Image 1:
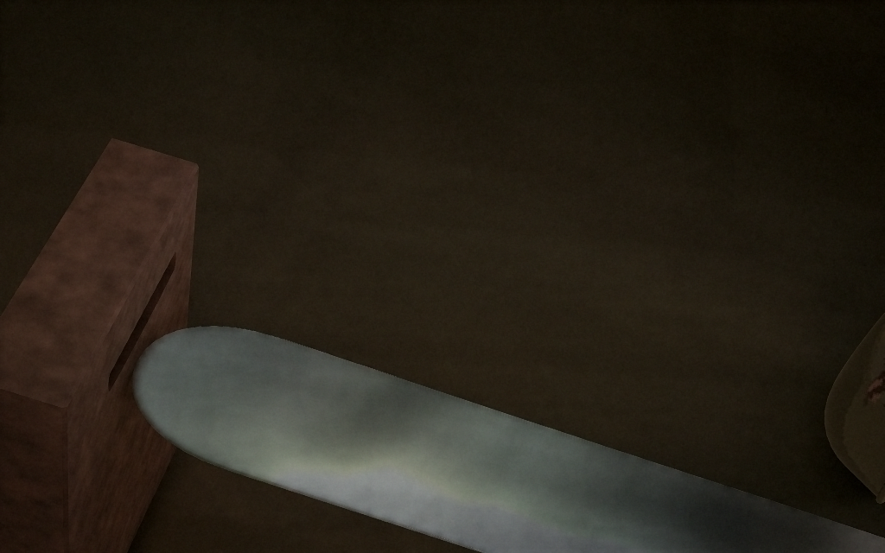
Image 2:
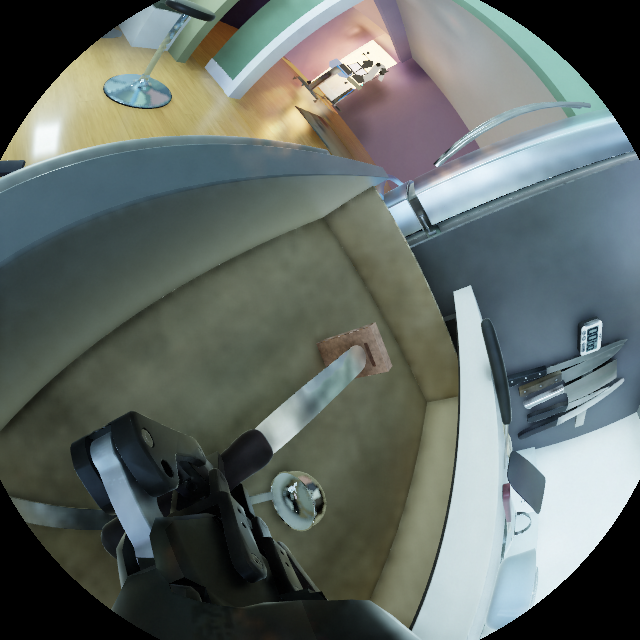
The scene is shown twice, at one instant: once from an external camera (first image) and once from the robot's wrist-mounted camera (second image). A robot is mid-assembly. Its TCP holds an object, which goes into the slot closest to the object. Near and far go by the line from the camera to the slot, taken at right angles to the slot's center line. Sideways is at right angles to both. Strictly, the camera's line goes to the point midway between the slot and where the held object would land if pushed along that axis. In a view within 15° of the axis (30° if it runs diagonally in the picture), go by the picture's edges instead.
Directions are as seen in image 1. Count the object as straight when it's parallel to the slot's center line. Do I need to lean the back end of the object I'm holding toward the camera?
Yes.
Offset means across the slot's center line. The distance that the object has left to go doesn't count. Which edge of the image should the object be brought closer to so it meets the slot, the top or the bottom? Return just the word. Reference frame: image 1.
top
